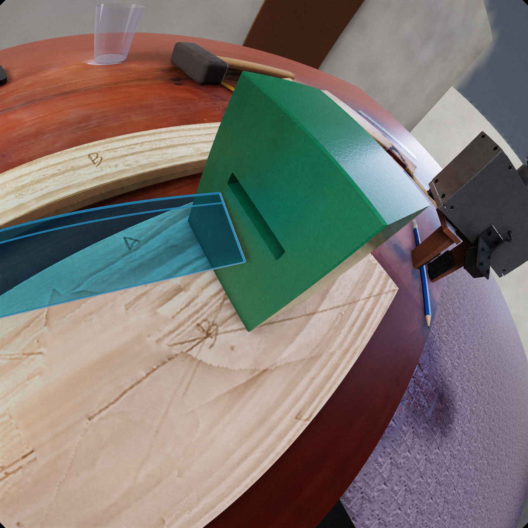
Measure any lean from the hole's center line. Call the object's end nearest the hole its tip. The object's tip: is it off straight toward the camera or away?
Toward, by 6°.
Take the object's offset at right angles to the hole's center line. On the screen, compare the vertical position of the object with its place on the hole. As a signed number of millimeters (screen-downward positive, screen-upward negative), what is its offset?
+2.3 mm
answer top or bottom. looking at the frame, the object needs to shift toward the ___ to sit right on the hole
top
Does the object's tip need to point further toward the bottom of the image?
No
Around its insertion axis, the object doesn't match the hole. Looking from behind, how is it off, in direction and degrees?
Clockwise by 6°
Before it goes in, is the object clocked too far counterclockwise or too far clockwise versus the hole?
clockwise
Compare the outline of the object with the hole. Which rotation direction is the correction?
Counterclockwise
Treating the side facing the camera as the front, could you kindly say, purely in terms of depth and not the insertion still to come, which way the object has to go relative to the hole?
Toward the front
